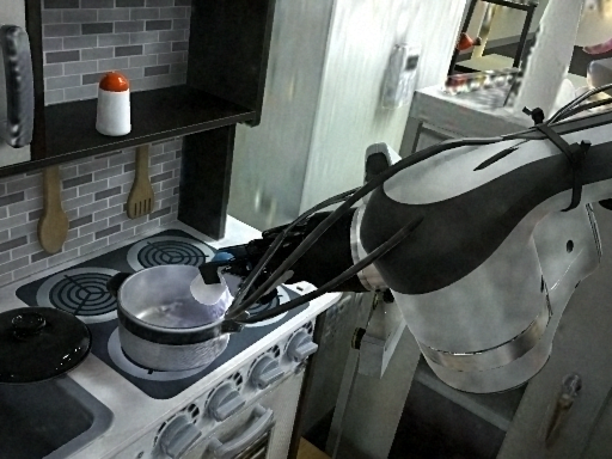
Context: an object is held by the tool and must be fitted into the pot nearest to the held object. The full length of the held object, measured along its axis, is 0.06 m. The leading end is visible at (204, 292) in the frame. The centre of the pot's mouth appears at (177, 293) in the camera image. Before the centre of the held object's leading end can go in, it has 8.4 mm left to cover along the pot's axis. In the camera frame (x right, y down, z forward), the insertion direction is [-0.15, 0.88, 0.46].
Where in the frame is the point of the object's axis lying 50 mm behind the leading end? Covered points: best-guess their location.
(225, 264)
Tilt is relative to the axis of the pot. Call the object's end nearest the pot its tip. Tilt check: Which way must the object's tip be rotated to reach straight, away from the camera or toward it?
The tip must be rotated 16.2° toward the camera.
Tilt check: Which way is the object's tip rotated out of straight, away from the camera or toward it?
The tip is rotated 16.2° away from the camera.
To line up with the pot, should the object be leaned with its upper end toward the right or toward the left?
Its upper end should be leaned toward the left.
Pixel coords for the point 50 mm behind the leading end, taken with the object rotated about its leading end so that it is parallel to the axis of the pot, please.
(208, 252)
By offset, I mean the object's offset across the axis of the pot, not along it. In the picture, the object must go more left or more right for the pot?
More left
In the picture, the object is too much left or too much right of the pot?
Too much right
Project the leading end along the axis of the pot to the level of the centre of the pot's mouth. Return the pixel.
(203, 299)
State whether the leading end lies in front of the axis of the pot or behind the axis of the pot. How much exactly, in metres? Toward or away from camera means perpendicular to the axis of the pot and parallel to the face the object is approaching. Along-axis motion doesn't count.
Hard to tell from this view: somewhere between 0.0150 m in front and 0.0050 m in front. I'd look again from closer, or from another side.
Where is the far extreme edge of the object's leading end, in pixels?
(206, 281)
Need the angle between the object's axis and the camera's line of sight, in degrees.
44.9 degrees
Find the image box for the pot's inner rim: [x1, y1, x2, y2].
[121, 265, 232, 327]
